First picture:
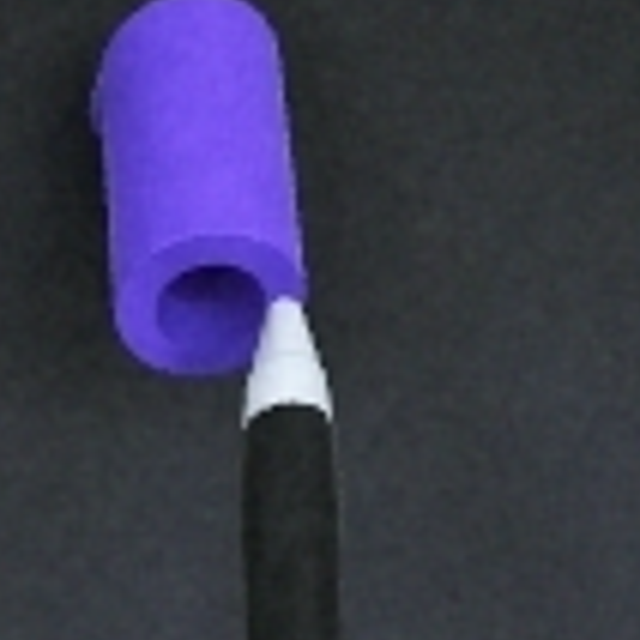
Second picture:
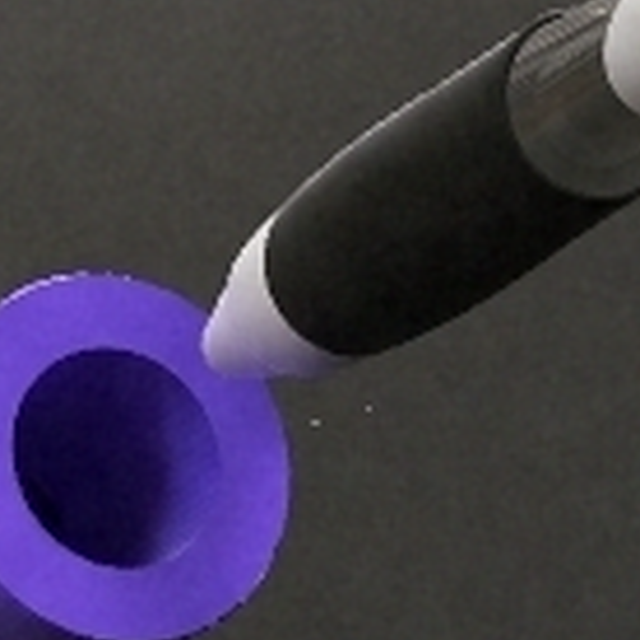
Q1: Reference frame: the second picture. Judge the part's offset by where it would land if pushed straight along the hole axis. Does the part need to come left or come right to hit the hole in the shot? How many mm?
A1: Left, 6.1 mm
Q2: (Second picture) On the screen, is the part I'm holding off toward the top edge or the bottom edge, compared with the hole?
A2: top
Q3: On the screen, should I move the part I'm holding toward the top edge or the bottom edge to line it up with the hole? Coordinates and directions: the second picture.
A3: bottom
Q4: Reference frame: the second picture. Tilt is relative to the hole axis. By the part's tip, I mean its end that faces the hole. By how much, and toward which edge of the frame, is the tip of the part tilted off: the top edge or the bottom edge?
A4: 2° toward the top edge
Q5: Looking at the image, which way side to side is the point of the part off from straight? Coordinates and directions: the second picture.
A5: Right
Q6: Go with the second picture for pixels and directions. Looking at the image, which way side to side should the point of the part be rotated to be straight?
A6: Left
